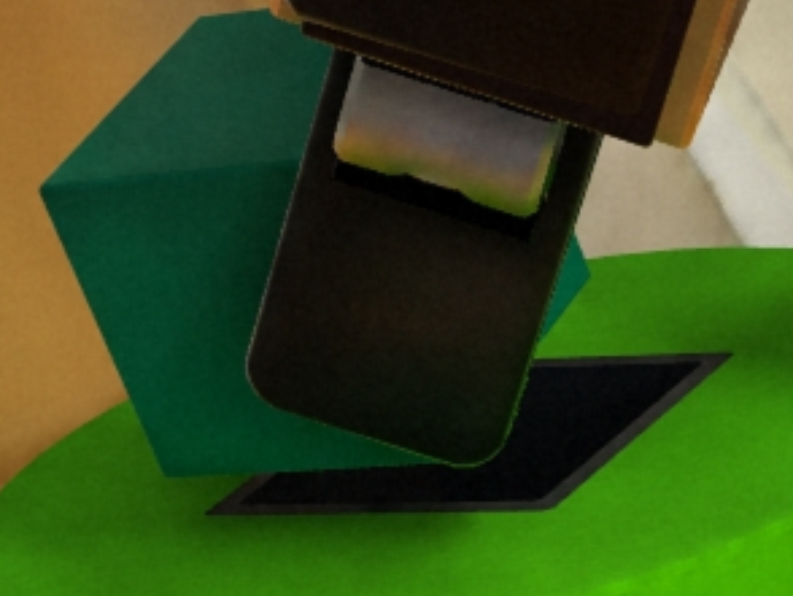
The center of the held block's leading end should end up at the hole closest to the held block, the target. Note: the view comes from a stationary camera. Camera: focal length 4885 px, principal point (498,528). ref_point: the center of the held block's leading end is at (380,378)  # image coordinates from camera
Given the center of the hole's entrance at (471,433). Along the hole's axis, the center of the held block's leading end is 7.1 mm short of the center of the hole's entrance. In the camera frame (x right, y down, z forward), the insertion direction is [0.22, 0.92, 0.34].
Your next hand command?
Tilt the held block's back end 8° right and 8° away from the camera, pivoting on its leading end. Shift the held block 6.5 mm right and 1.1 mm away from the camera. Then guide it straight in.
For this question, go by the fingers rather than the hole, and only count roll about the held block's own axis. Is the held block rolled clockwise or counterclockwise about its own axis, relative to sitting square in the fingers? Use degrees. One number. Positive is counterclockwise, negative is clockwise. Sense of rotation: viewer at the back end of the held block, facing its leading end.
-18
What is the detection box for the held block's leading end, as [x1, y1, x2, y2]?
[162, 276, 595, 482]
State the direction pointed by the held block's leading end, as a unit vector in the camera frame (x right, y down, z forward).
[0.33, 0.82, 0.46]
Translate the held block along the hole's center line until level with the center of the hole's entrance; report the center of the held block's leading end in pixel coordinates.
(398,455)
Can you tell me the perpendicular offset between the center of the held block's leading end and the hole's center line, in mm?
6.6 mm
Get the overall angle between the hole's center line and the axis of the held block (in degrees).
11°
